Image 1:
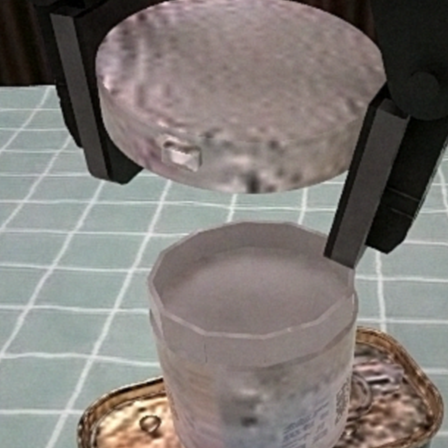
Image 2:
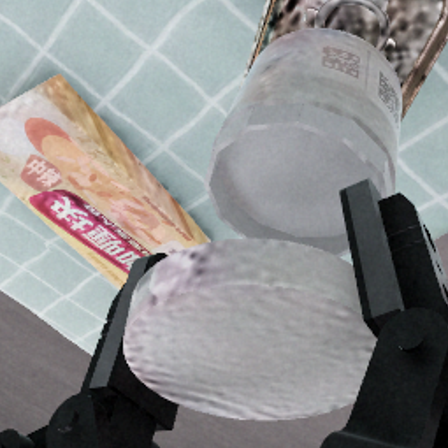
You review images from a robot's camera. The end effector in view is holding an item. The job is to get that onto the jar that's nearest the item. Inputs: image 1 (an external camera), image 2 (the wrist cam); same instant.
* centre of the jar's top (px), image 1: (252, 272)
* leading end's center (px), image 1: (243, 108)
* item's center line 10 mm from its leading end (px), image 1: (244, 61)
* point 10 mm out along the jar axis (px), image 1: (250, 235)
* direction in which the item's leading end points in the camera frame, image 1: [-0.07, 0.67, 0.74]
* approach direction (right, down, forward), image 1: [0.02, 0.79, 0.61]
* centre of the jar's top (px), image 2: (294, 197)
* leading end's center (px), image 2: (257, 318)
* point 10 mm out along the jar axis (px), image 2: (286, 225)
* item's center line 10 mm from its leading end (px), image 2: (255, 360)
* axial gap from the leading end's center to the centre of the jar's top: 0.0390 m
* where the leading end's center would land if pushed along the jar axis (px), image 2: (293, 196)
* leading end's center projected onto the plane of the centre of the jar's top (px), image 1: (253, 270)
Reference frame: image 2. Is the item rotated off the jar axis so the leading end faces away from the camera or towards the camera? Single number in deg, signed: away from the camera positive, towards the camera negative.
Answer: 0
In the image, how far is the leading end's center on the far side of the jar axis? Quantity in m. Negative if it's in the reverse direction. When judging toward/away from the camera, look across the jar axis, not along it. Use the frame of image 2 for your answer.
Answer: -0.0004
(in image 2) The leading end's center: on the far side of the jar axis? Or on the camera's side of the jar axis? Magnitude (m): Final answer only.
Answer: camera's side, 0.0004 m
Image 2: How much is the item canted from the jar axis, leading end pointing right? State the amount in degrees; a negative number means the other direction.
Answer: -11
